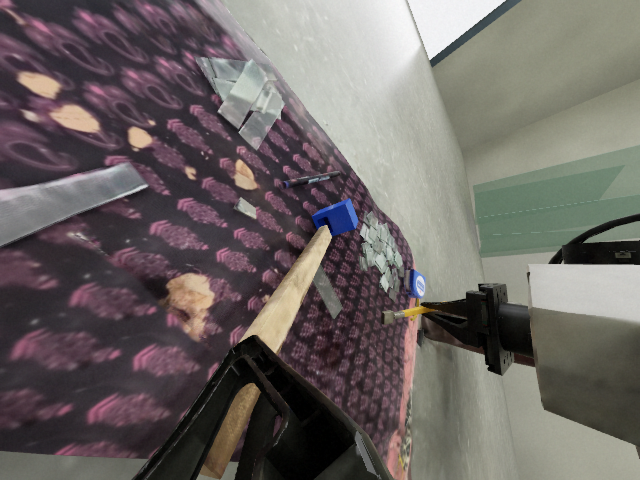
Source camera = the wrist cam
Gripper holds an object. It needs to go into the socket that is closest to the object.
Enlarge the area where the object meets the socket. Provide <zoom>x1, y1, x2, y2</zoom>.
<zoom>280, 190, 380, 290</zoom>
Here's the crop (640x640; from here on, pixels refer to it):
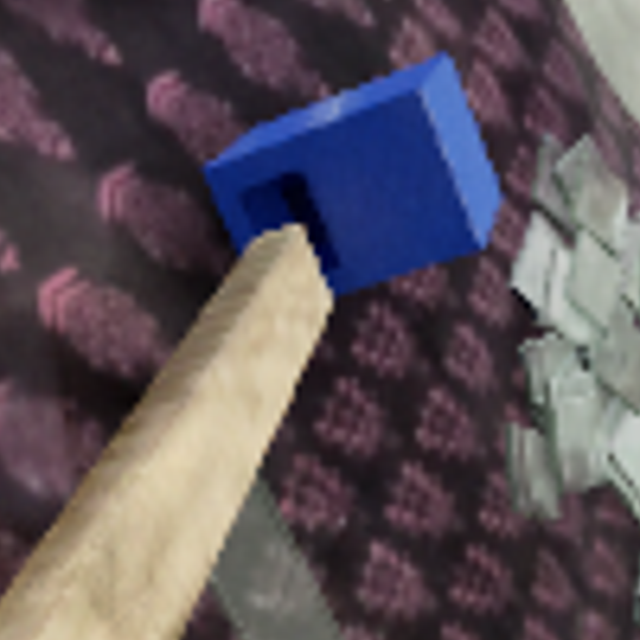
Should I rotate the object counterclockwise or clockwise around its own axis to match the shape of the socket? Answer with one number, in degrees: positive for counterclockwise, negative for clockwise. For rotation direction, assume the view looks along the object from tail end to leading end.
1.6
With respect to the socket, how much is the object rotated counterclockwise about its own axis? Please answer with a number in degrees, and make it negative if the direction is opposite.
-1.6
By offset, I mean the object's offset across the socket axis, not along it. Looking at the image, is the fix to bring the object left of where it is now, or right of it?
The fix is to bring it left.
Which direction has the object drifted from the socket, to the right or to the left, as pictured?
It has drifted to the right.
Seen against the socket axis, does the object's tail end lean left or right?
Right
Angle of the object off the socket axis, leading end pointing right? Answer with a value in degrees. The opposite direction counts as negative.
-2.4
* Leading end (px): (293, 271)
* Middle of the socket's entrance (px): (289, 229)
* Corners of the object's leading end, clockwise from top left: (253, 237), (301, 222), (334, 304), (287, 318)
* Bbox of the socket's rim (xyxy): [236, 167, 342, 288]
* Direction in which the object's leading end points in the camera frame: [0.23, -0.39, 0.89]
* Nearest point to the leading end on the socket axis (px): (267, 255)
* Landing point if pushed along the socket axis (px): (314, 244)
